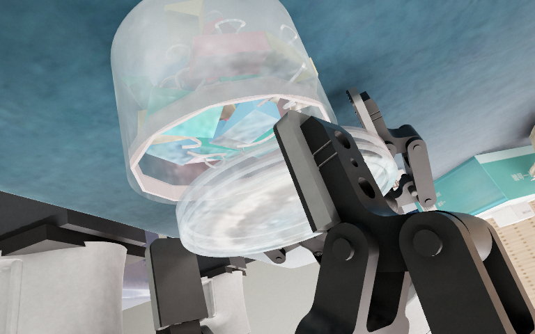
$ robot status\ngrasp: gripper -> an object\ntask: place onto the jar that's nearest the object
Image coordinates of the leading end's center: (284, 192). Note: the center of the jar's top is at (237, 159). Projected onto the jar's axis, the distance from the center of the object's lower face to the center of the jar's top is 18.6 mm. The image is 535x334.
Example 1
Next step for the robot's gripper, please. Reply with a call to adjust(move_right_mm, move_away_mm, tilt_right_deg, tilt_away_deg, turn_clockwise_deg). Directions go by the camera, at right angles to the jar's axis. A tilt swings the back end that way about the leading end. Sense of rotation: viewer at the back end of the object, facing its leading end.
adjust(-16.1, -11.4, 0, 4, 0)
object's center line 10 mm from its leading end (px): (290, 211)
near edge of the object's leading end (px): (273, 137)
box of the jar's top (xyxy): [132, 95, 332, 201]
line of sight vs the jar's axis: 64 deg
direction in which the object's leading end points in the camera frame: [-0.29, -0.84, 0.46]
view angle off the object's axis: 68 deg
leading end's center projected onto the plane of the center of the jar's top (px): (272, 159)
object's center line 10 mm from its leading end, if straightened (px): (290, 211)
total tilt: 4 deg
